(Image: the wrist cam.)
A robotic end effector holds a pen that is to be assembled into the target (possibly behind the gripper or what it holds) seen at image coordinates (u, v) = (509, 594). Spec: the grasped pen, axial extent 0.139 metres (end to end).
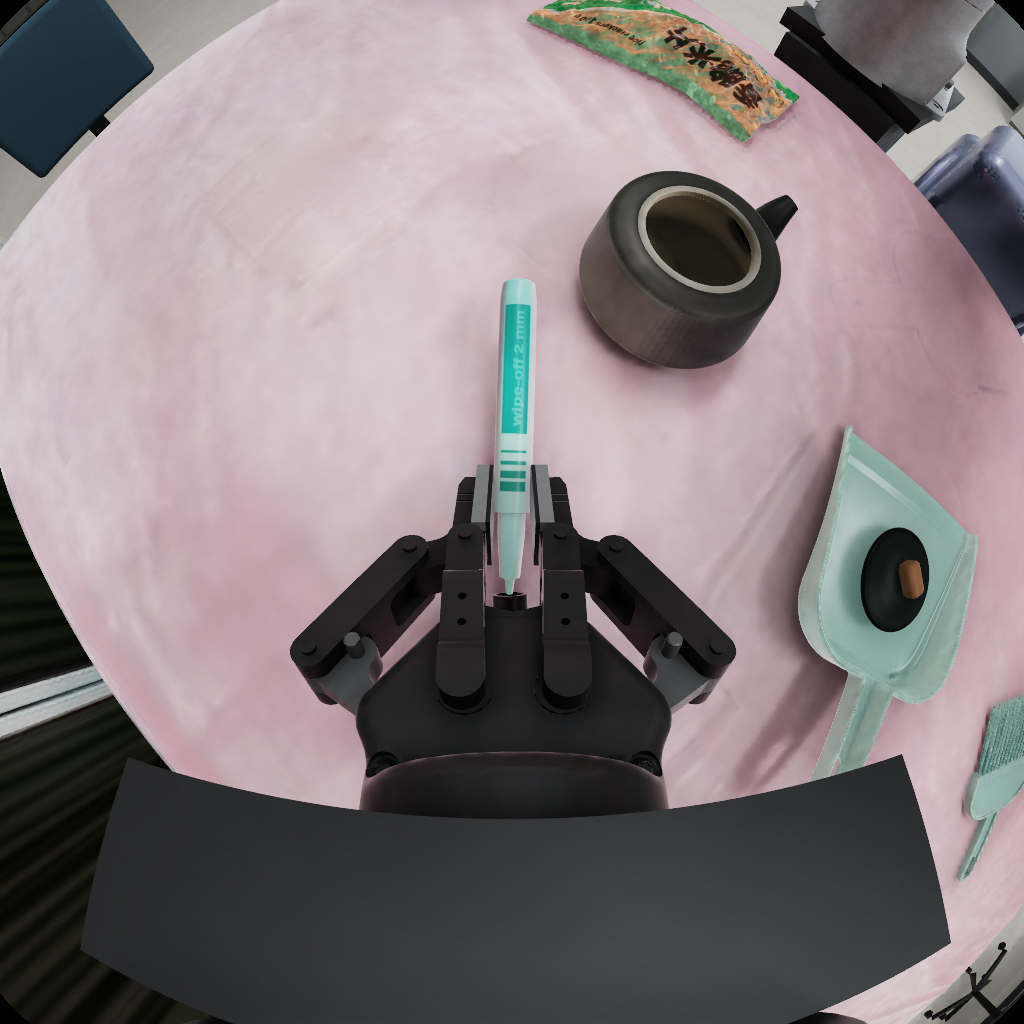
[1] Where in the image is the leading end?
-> (509, 594)
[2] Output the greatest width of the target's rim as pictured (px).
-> 27
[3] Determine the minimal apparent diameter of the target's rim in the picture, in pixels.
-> 4
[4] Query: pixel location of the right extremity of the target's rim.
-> (522, 593)
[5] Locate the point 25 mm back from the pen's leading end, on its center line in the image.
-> (511, 538)
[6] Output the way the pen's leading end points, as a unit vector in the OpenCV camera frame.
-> [-0.03, 0.99, 0.10]
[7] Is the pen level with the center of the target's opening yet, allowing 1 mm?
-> Yes
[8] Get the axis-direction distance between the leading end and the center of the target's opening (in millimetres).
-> 0.9
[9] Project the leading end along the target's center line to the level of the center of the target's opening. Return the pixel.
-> (509, 596)
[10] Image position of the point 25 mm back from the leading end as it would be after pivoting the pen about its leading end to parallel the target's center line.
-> (507, 538)
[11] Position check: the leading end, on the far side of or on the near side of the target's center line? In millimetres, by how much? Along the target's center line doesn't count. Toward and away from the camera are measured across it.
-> Can't tell exactly from this view: probably between 12.0 mm to the near side and 3.0 mm to the far side. A closer look or another angle would help.
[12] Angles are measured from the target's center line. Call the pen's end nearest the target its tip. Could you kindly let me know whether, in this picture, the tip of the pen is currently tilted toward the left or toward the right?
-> The tip is tilted toward the left.
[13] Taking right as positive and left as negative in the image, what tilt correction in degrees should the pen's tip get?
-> 4°
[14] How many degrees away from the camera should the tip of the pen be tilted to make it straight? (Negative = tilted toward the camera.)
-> -8°
